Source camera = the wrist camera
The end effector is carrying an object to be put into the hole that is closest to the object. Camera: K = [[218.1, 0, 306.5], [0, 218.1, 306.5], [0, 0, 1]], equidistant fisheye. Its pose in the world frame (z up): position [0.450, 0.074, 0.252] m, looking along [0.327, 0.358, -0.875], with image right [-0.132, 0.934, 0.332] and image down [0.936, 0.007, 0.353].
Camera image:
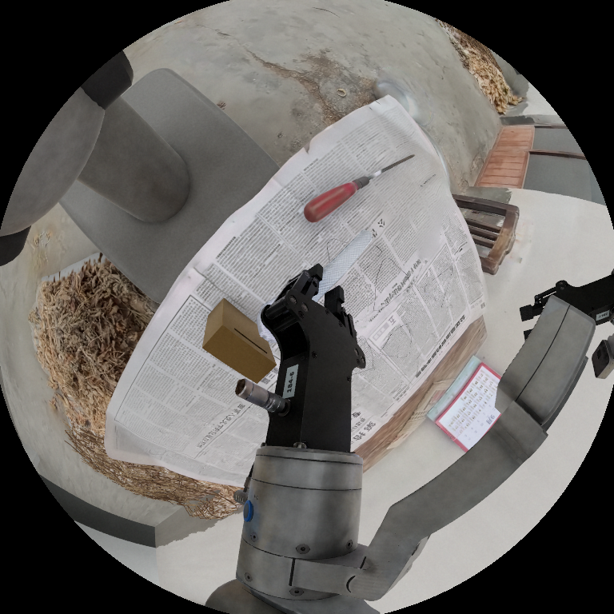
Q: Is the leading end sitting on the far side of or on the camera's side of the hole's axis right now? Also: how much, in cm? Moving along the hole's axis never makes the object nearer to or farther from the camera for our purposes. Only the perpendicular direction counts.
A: Unclear from this view: probably between 0.20 cm to the far side and 1.60 cm to the far side. I'd look again from closer, or from another side.

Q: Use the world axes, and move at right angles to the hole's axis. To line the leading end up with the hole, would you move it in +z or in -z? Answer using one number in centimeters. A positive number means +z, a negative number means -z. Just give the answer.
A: 0.30

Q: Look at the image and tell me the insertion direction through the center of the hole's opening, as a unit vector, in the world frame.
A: [0.76, -0.65, 0.00]

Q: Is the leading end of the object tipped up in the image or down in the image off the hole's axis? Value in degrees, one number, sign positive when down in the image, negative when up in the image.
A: 0

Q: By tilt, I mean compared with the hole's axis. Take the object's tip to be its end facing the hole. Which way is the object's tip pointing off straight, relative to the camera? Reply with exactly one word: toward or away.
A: away

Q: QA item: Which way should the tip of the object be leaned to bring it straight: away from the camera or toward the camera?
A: The tip should be leaned 6° toward the camera.
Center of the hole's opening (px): [251, 341]
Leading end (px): [264, 339]
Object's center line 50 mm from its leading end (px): [300, 303]
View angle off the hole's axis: 72°
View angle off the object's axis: 69°
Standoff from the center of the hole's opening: 0.93 cm
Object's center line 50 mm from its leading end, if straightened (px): [300, 303]
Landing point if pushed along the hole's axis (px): [258, 345]
